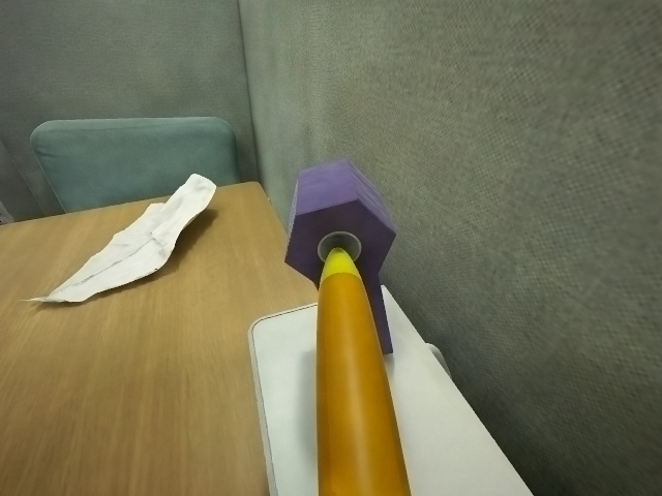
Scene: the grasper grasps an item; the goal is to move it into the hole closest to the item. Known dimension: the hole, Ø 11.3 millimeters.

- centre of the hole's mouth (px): [339, 249]
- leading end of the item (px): [337, 253]
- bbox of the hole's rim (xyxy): [319, 233, 359, 265]
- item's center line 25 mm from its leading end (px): [345, 317]
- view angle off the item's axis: 33°
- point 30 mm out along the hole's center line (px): [350, 337]
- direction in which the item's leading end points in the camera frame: [-0.05, -0.53, 0.85]
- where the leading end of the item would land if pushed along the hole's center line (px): [337, 251]
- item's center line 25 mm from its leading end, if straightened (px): [345, 323]

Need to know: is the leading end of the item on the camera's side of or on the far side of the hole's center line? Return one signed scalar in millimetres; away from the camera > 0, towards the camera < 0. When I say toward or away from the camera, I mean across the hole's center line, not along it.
+0.5

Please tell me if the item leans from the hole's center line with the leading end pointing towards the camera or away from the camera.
away

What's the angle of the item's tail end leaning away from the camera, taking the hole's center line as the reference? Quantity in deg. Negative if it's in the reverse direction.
-4

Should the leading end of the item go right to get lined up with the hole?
yes
